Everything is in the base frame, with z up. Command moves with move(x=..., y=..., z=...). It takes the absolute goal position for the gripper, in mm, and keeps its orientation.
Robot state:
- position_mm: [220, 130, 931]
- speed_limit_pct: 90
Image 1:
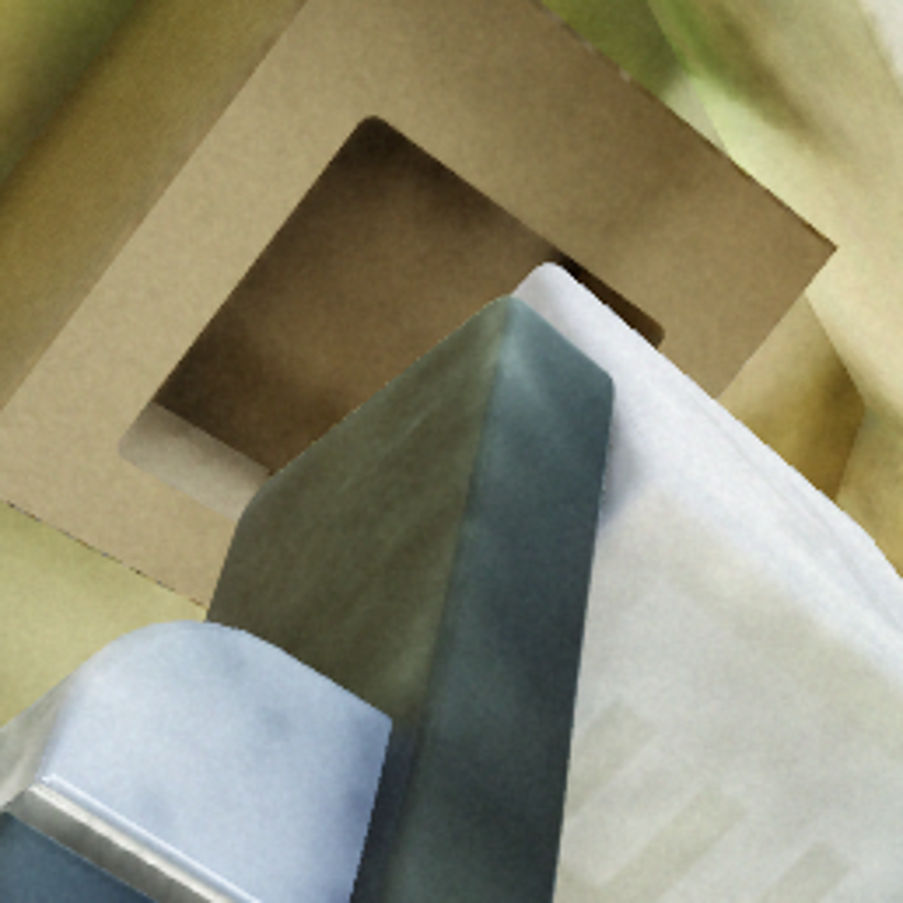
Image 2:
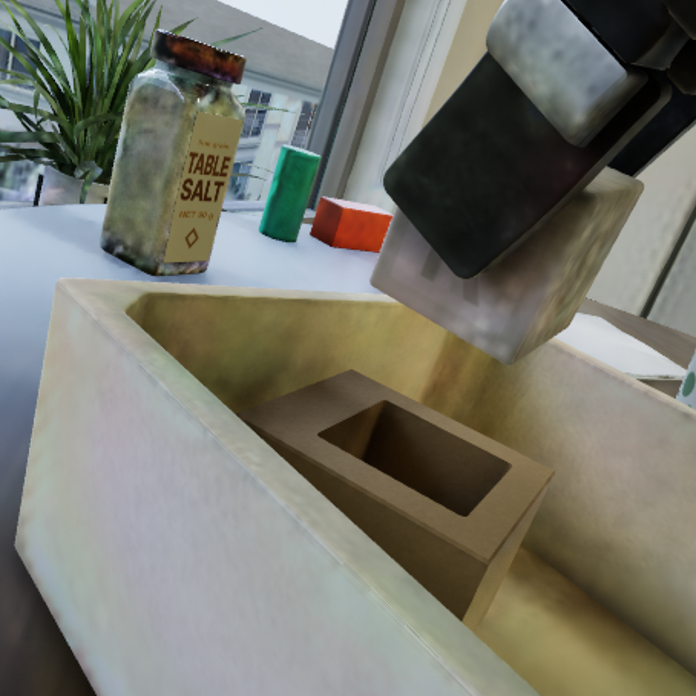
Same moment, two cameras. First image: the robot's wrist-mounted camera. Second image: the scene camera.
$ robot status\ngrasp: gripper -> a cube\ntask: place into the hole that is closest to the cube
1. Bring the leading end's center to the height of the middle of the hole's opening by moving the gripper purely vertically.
move(x=220, y=130, z=900)
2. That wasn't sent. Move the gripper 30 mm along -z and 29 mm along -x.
move(x=191, y=130, z=901)
